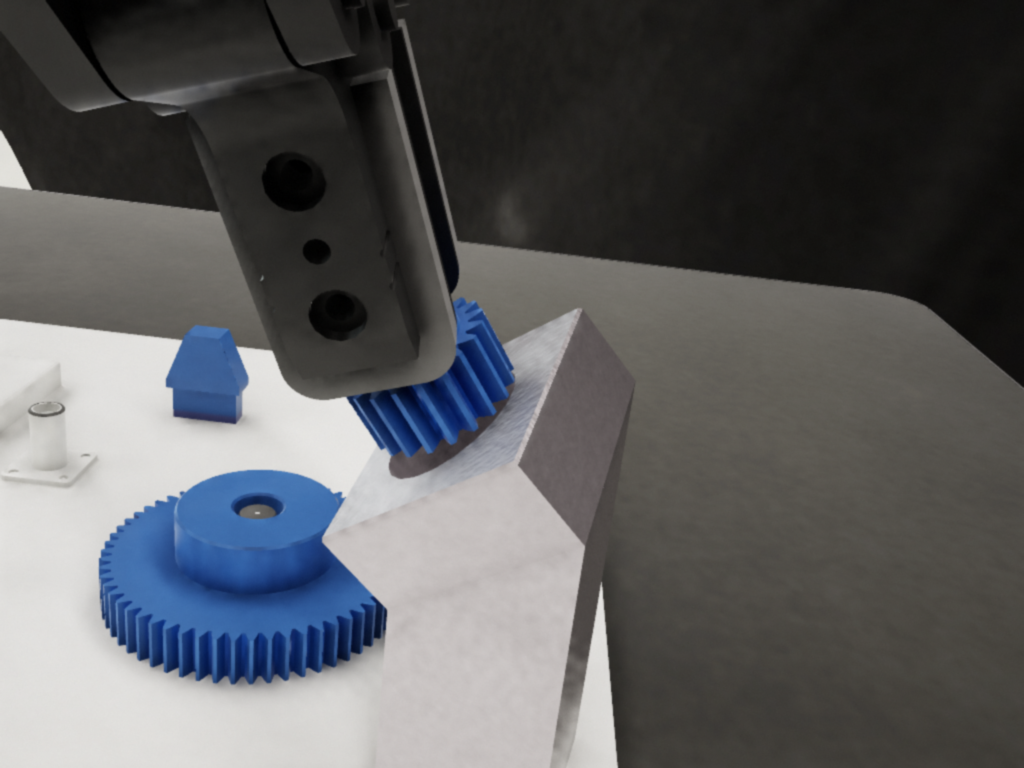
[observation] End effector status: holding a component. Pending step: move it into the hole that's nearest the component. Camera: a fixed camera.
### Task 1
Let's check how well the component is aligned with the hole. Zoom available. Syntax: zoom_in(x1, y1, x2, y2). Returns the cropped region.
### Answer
zoom_in(280, 290, 560, 570)
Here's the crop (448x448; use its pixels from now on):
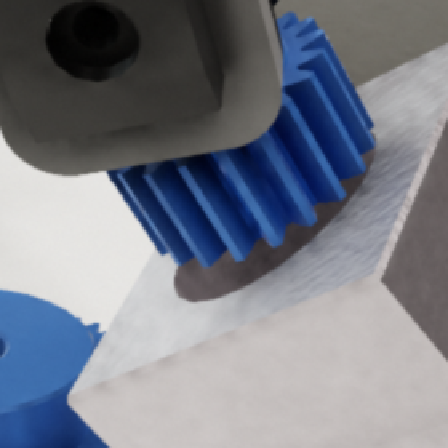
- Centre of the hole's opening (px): (273, 210)
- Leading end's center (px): (262, 180)
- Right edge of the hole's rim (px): (370, 128)
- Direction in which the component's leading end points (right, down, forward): [0.42, 0.76, 0.49]
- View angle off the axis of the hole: 70 deg
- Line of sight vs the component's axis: 61 deg
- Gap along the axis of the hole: 4.1 mm
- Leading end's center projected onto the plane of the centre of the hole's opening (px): (290, 213)
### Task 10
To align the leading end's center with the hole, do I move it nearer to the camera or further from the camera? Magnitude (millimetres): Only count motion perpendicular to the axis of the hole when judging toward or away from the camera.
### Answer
Further, 3.5 mm
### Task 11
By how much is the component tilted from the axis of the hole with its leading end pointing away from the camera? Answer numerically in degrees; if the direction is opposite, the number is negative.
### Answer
10
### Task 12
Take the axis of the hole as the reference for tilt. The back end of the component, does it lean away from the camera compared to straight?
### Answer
No
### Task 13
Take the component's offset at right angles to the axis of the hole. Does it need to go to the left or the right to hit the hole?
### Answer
left
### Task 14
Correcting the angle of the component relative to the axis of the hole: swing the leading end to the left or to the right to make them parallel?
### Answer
Right
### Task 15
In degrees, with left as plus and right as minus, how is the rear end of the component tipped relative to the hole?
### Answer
-7°
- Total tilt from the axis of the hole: 12 deg
